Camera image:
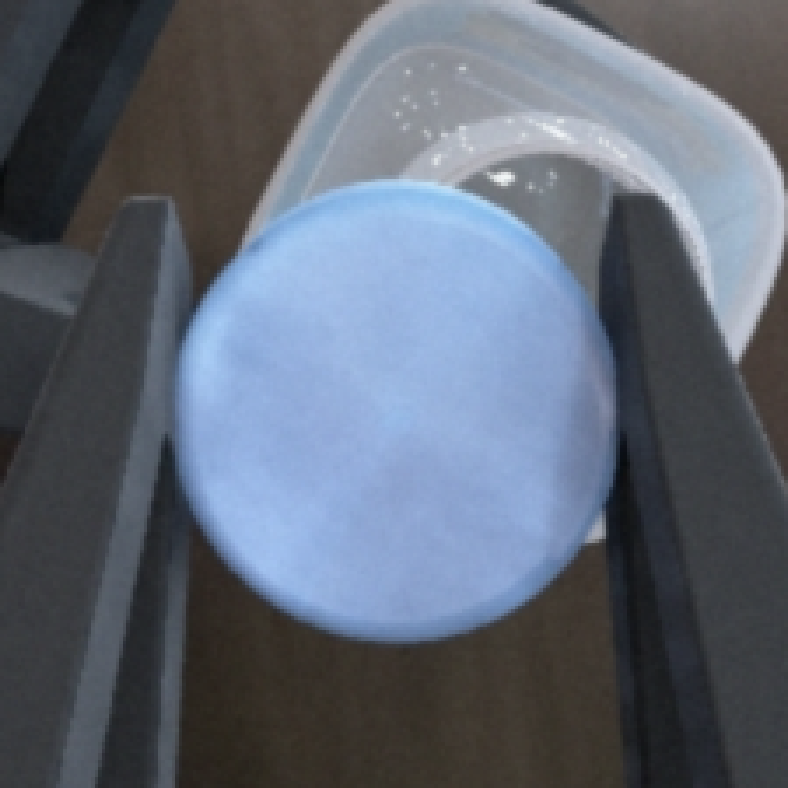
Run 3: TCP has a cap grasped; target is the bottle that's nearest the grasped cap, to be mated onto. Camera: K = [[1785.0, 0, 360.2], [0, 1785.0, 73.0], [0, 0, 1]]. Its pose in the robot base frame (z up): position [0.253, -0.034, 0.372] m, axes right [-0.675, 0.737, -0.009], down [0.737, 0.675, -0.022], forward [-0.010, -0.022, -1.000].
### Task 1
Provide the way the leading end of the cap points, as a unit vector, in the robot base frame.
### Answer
[-0.02, 0.01, -1.00]
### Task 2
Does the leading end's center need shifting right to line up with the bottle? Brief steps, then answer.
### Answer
Leading end at (397, 383), bottle at (553, 307)
Gap along the axis ≈ 12.3 mm
Pushed straight on, it lands at (395, 360)
Its miss has a component of 157.5 px left
Scale that way ≈ 12.18 px/mm
Offset = 157.5 / 12.18 = 12.9 mm
Answer: Yes
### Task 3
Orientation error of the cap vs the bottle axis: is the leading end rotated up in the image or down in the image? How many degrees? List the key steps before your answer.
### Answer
Leading end at (397, 383)
10 mm back along its center line: (396, 405)
If it were straight, that would be at (398, 404)
The difference has a component of 0.8 px down in the image
At about 14.41 px/mm, that's 0.8 / 14.41 = 0.1 mm
Its tail end leans asin(0.1 / 10) = 1° that way, so its leading end points up in the image
Answer: 1° up
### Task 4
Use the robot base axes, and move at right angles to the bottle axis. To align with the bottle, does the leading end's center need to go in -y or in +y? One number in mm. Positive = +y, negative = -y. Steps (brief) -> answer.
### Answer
Move right ≈ 12.9 mm, along [-0.68, 0.74, 0.00]
Move down in the image ≈ -4.3 mm, along [0.74, 0.68, 0.00]
y: 12.9 × 0.74 + -4.3 × 0.68 = 6.6 mm
Answer: 6.6
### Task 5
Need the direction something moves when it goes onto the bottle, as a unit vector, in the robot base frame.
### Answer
[0.00, 0.00, -1.00]
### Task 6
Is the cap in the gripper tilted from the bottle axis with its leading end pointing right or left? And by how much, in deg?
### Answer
1° right
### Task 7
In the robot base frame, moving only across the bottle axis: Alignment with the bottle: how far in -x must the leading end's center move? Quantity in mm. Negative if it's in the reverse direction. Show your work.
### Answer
Move right ≈ 12.9 mm, along [-0.68, 0.74, 0.00]
Move down in the image ≈ -4.3 mm, along [0.74, 0.68, 0.00]
x: 12.9 × -0.68 + -4.3 × 0.74 = -12.0 mm
Answer: 12.0
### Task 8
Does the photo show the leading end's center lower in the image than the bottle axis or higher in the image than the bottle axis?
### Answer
Lower
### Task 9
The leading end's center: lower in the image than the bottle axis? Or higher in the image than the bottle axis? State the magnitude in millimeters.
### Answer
4.3 mm lower
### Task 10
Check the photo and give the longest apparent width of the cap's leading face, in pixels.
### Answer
409
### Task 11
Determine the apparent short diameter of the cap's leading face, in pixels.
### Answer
404
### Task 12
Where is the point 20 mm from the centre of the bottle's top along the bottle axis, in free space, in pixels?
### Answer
(580, 338)
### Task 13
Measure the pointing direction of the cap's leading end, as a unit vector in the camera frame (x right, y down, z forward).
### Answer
[0.03, 0.02, 1.00]
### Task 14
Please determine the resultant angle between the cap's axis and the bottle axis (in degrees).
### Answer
1
